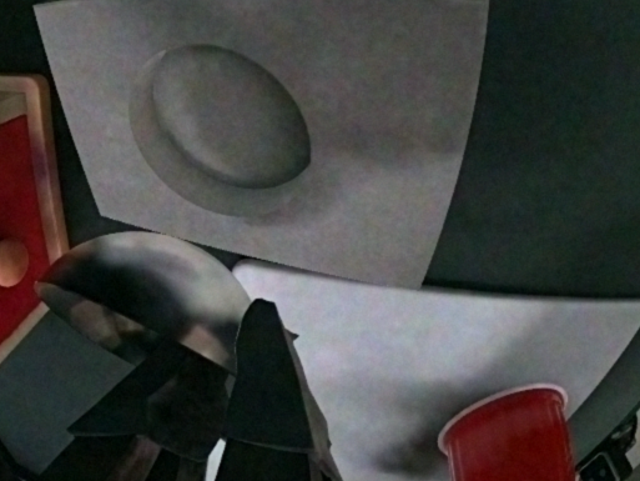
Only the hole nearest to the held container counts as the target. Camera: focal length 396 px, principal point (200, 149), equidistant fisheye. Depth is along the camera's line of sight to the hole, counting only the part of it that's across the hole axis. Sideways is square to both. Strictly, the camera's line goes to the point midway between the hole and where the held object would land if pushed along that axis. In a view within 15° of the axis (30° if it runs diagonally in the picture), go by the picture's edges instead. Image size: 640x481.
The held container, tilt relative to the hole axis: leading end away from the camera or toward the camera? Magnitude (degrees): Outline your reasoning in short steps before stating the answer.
If it were straight, the held container would be seen about 59° from end-on
It's seen about 67° from end-on
Its rear end leans 67 - 59 = 8° away from the camera, so its leading end points toward the camera
=> Toward, 8°

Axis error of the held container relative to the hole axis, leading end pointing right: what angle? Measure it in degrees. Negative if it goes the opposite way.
-6

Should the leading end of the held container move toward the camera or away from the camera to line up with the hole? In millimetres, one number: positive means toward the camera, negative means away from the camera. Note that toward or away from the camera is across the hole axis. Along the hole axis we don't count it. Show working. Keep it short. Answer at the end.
Leading end at (184, 266), hole at (211, 139)
Gap along the axis ≈ 29.5 mm
Pushed straight in, it lands at (233, 189)
Its miss has a component of 27.2 px away from the camera
Scale that way ≈ 2.7 px/mm
Offset = 27.2 / 2.7 = 10.1 mm
=> 10.1
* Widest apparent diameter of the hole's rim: 200 px
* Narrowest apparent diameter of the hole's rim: 152 px
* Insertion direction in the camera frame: [0.44, -0.53, 0.72]
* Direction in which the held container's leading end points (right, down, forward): [0.39, -0.67, 0.63]
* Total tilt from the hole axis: 10°
